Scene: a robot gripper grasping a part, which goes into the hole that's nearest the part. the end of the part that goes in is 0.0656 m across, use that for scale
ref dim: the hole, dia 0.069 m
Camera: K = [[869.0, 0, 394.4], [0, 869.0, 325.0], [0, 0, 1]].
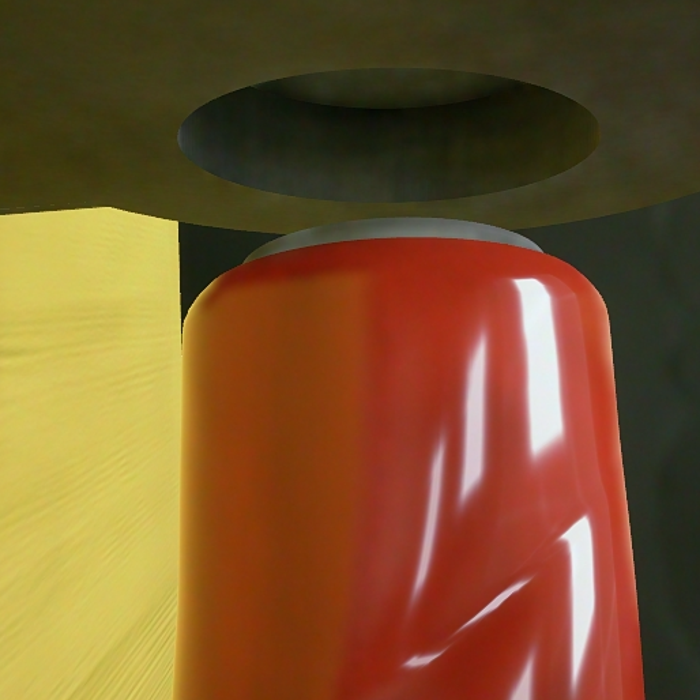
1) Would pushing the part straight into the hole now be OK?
No. Tilt the part's back end 8 degrees to the far side, pivoting on its leading end. Move the part 3.4 mm to the far side. Then guide it straight in.
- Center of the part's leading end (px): (394, 269)
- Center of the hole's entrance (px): (389, 151)
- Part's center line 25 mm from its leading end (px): (397, 423)
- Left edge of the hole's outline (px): (183, 153)
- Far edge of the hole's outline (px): (390, 202)
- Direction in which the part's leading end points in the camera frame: [-0.02, -0.97, 0.25]
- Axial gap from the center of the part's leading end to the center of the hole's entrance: 20.7 mm
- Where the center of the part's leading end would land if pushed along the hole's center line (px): (393, 144)
